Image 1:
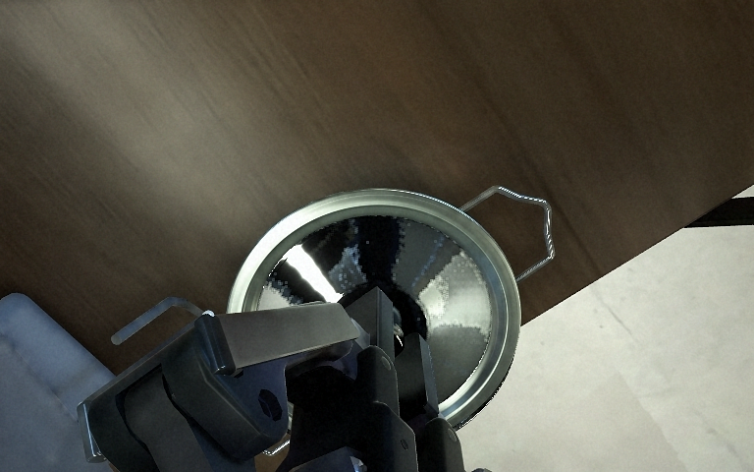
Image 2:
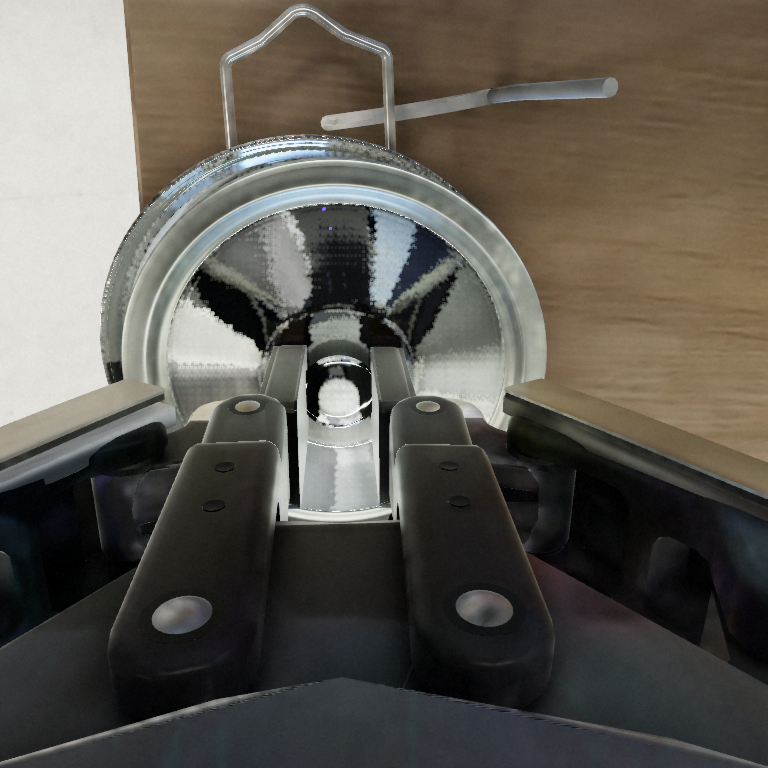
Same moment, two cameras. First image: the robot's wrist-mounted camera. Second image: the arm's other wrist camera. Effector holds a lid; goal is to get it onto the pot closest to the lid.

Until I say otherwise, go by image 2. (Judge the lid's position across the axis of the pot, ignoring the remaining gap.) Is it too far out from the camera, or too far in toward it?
Too far out from the camera, 3.5 mm.
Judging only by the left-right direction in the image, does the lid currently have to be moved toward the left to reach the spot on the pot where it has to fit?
Yes
